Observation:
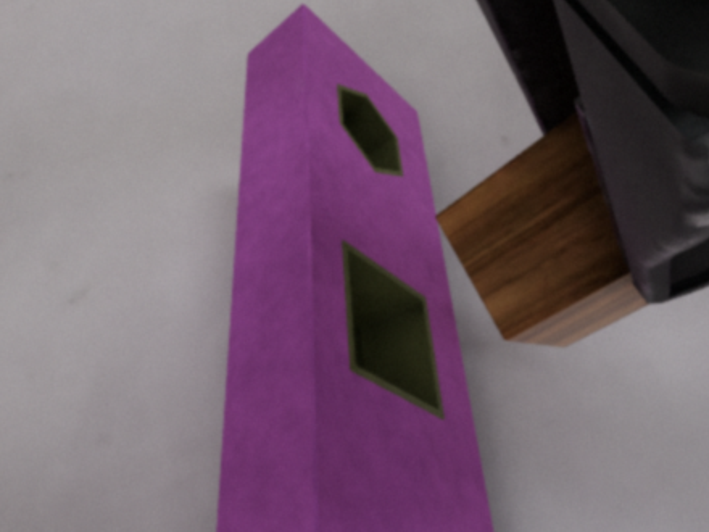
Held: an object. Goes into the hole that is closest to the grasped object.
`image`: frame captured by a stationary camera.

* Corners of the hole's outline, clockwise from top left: (347, 249), (422, 300), (438, 410), (355, 364)
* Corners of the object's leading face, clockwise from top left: (433, 216), (496, 238), (563, 348), (504, 342)
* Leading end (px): (499, 283)
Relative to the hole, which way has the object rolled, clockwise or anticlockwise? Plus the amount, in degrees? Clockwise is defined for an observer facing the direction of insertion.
Anticlockwise, 19.1°
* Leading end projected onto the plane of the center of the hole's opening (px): (393, 328)
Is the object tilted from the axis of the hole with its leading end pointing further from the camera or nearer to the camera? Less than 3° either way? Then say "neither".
neither
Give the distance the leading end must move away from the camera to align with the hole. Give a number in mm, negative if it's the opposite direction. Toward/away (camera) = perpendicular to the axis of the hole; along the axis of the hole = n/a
-0.4
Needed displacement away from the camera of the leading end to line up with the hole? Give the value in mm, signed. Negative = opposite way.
-0.4
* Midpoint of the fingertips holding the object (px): (682, 191)
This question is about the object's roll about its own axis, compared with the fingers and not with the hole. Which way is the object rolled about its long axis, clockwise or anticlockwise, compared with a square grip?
Anticlockwise
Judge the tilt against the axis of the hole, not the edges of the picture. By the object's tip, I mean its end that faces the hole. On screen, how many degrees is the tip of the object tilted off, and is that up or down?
8.8°, down
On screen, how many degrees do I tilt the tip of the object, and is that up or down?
8.8°, up
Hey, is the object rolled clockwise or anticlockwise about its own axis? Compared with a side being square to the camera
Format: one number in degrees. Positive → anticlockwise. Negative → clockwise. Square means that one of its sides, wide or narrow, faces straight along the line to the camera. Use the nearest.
-18.5
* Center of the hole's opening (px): (392, 329)
